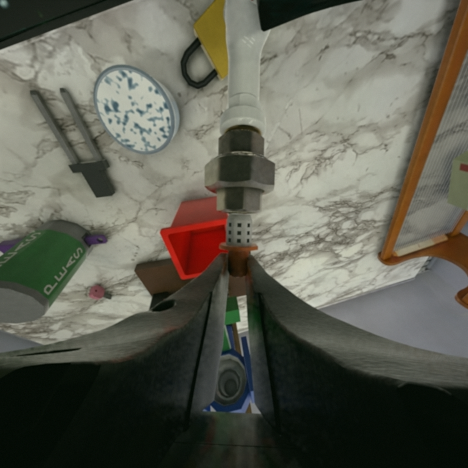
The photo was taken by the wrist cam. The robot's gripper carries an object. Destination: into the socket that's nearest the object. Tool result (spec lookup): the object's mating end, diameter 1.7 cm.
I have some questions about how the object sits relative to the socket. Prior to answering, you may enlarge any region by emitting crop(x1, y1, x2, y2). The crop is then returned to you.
crop(190, 190, 290, 290)
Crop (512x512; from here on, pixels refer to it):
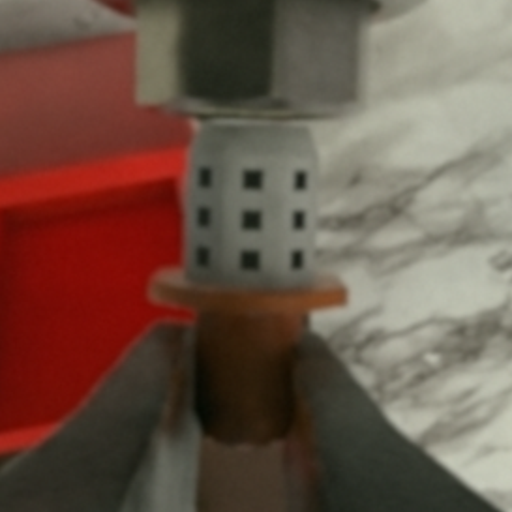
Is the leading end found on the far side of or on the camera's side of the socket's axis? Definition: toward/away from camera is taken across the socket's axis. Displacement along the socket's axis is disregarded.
far side
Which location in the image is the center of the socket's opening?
(253, 114)
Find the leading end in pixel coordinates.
(254, 124)
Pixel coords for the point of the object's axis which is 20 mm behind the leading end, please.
(249, 274)
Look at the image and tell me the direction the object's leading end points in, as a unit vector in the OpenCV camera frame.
[0.03, -1.00, -0.09]
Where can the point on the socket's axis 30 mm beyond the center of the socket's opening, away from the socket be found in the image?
(247, 363)
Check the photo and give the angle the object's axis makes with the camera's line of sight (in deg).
88
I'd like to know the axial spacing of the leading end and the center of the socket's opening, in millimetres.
1
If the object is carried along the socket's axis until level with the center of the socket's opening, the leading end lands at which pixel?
(254, 120)
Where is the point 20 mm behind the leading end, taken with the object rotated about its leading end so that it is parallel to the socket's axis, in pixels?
(250, 275)
